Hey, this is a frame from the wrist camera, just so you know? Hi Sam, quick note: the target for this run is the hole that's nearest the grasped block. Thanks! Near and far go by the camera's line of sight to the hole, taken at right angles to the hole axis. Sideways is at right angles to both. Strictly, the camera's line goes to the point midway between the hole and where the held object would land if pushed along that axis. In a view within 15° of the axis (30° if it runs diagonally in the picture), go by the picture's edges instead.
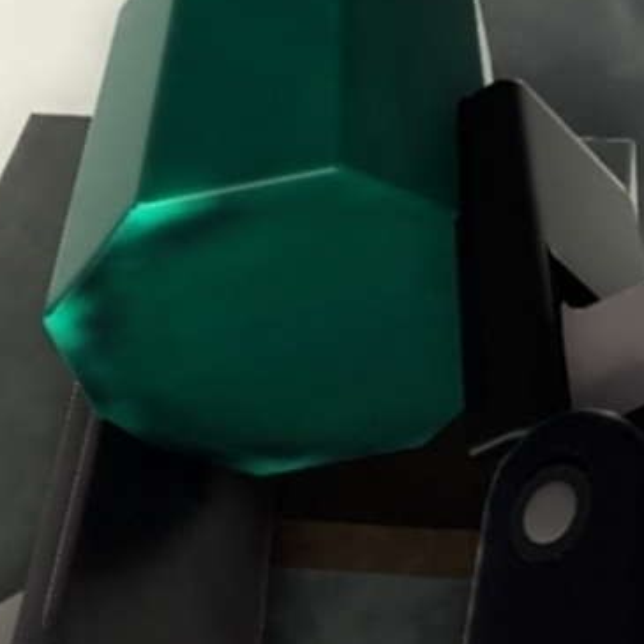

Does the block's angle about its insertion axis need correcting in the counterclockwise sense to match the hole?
No.
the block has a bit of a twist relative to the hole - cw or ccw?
ccw
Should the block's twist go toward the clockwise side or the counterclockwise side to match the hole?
clockwise
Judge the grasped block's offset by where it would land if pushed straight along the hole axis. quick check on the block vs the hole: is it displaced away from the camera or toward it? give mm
toward the camera, 1.7 mm
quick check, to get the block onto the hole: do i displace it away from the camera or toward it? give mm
away from the camera, 1.7 mm
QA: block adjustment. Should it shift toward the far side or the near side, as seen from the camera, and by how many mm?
Far side, 1.7 mm
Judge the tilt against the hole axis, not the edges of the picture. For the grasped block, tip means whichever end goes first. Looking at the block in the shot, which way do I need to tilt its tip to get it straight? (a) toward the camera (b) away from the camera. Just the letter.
b
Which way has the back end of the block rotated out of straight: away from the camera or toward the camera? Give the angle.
Away from the camera, 7.3°
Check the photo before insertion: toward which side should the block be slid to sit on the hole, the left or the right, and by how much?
The right, 1.0 mm
